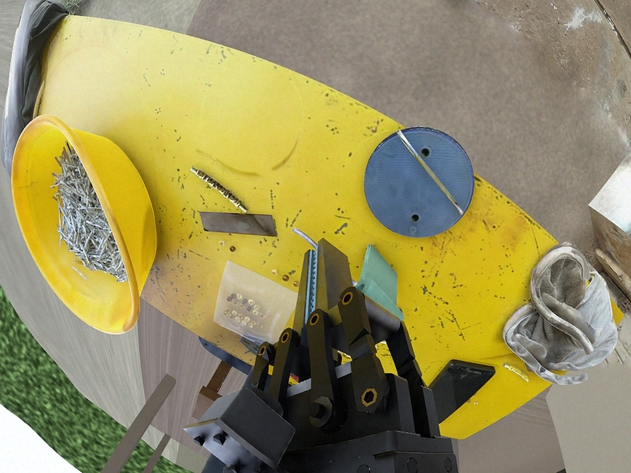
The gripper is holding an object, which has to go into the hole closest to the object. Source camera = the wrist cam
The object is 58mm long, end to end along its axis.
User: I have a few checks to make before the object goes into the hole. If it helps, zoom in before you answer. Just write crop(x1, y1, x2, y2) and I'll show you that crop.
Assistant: crop(320, 230, 420, 330)
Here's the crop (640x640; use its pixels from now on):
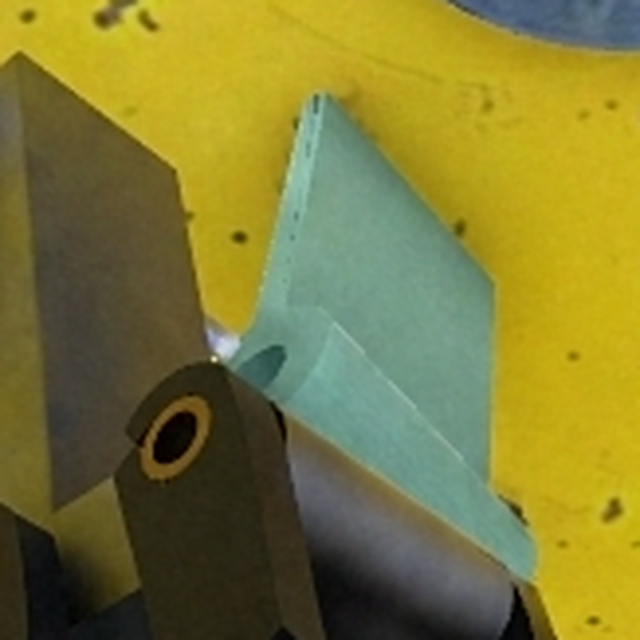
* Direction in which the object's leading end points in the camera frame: [0.72, 0.69, 0.08]
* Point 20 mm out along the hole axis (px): (131, 251)
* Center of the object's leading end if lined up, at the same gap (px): (236, 359)
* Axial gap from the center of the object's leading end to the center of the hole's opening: 2.8 mm
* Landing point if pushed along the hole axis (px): (250, 370)
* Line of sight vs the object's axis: 72 degrees
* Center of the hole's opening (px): (252, 376)
